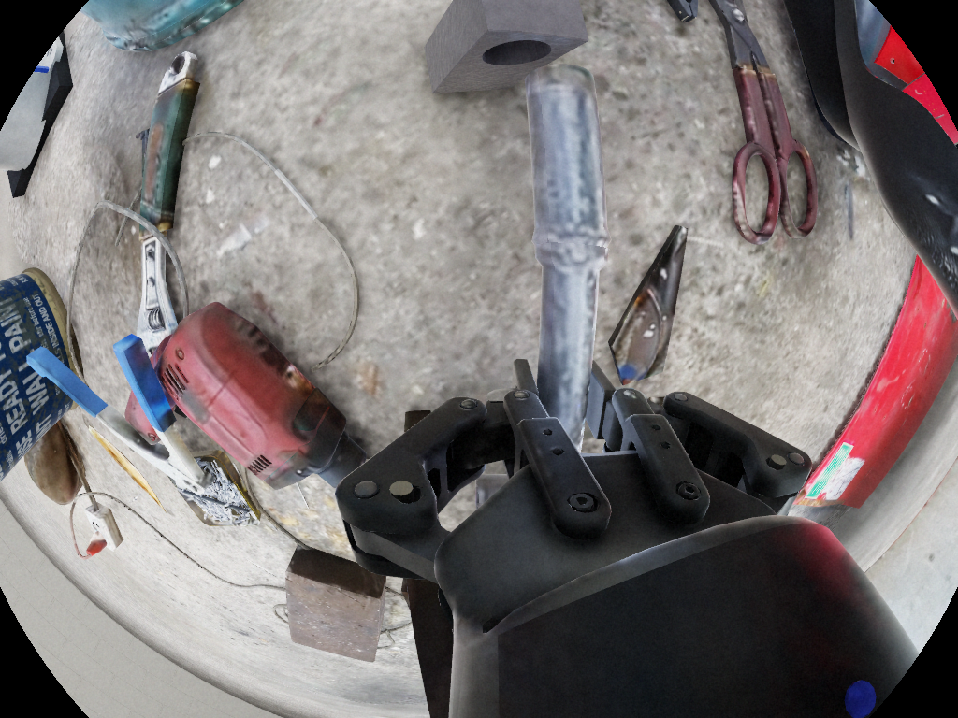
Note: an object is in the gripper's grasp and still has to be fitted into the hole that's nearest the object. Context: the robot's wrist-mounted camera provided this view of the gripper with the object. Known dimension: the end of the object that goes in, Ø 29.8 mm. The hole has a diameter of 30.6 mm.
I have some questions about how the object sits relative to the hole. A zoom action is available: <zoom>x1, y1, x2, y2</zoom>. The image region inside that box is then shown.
<zoom>390, 0, 750, 360</zoom>
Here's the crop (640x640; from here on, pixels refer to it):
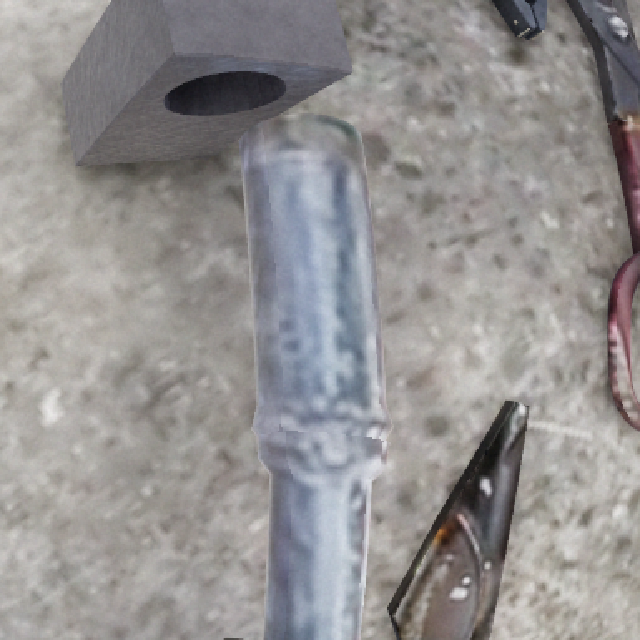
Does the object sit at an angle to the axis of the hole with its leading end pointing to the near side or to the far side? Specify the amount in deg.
Far side, 13°
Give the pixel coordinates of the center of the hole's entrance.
(224, 95)
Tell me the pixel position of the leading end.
(300, 143)
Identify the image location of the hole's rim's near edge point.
(217, 73)
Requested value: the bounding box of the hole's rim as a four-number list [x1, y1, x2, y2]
[162, 71, 287, 115]
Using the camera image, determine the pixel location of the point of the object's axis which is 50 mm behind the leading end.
(319, 332)
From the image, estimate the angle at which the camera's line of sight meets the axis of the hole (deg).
69°
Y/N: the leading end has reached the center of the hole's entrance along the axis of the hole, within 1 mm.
No
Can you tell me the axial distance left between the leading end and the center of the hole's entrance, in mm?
16.2 mm
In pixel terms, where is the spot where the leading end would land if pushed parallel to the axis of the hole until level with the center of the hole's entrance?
(288, 86)
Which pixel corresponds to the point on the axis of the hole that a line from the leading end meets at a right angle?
(236, 151)
